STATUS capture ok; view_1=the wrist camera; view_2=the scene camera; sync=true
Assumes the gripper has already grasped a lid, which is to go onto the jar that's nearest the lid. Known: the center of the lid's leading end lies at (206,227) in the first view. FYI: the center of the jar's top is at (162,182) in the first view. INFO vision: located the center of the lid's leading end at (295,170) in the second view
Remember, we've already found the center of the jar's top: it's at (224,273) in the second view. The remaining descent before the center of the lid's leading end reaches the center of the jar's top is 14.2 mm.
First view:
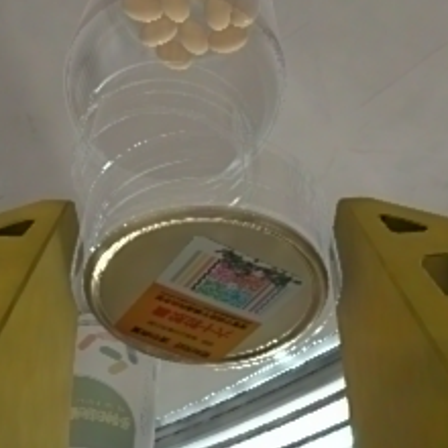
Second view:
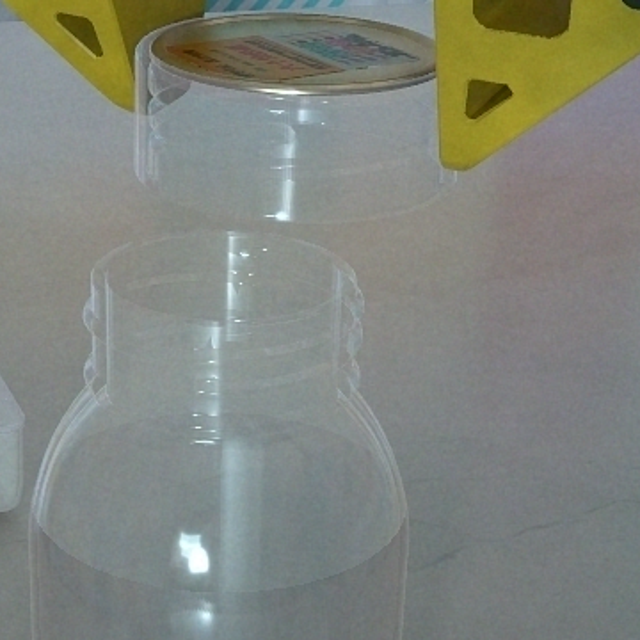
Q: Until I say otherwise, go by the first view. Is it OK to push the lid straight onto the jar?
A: Not yet. Move the lid 8.0 mm left and 2.8 mm farther from the camera. Then push it straight on.
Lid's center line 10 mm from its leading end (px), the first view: (206,273)
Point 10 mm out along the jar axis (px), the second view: (225,197)
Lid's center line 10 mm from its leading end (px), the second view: (298,89)
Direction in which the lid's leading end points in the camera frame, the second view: [-0.03, 0.91, 0.41]
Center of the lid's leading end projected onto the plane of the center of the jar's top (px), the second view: (291,279)
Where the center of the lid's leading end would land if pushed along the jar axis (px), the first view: (208,173)
